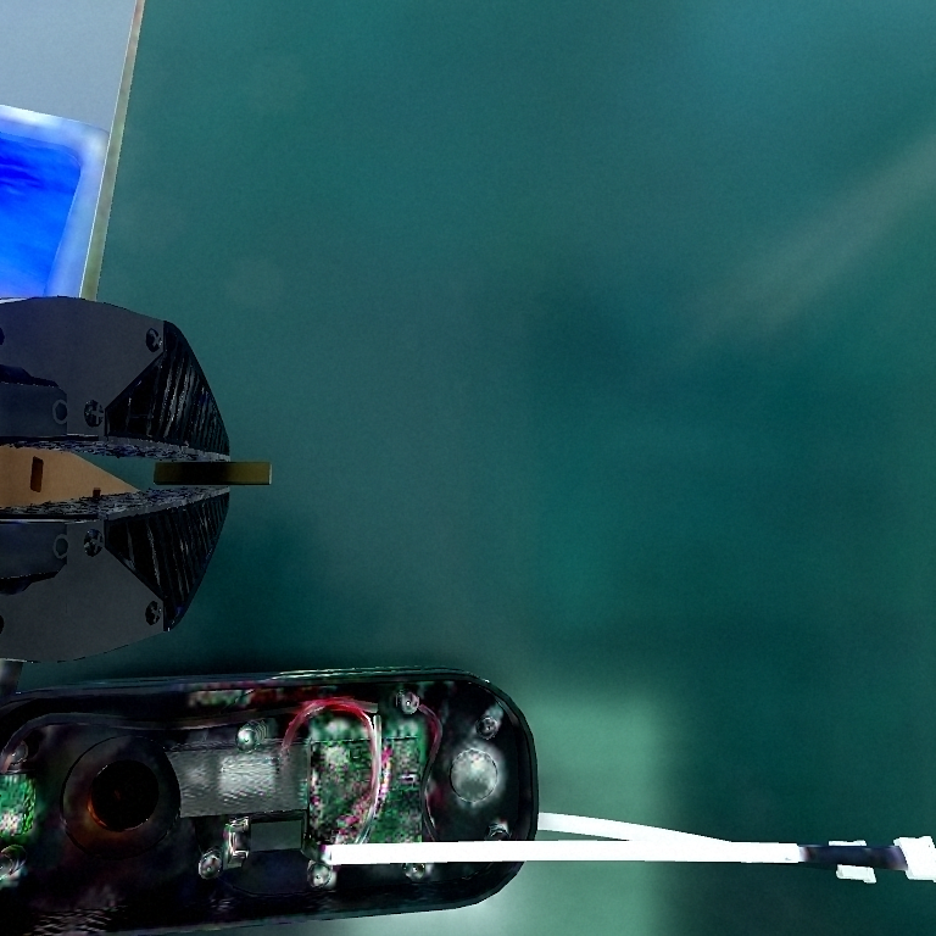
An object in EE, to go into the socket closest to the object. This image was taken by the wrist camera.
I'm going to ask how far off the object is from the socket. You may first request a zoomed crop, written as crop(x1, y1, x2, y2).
crop(0, 340, 330, 670)
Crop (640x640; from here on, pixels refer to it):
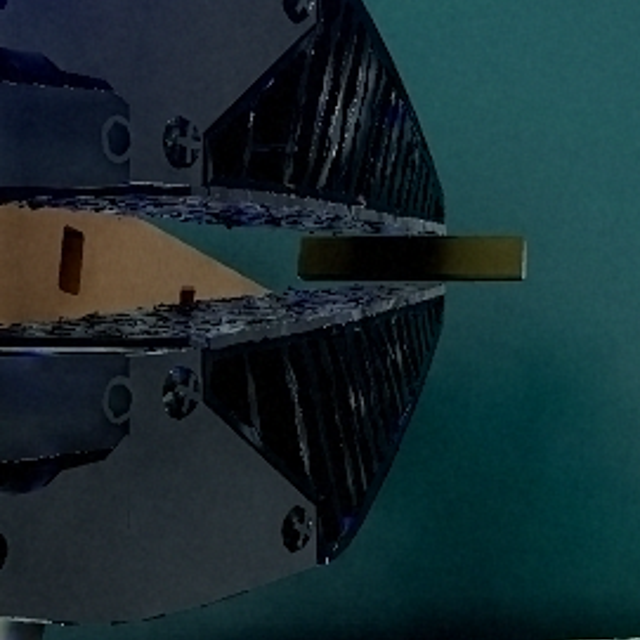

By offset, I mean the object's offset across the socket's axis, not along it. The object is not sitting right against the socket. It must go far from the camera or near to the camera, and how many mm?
Far from the camera, by 3.3 mm.

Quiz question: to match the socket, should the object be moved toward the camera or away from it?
Away from it

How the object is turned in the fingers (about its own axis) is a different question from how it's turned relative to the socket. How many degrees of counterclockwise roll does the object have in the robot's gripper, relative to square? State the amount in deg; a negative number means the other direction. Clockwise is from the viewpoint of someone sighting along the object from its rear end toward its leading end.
-12

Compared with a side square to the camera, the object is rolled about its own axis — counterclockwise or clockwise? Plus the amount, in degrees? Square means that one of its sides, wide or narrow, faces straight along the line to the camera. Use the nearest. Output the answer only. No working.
clockwise, 11 degrees
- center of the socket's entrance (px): (71, 260)
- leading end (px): (301, 258)
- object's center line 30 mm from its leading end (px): (524, 258)
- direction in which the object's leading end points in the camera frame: [-0.99, 0.00, -0.14]
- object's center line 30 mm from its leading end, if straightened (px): (524, 259)
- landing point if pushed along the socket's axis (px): (60, 257)
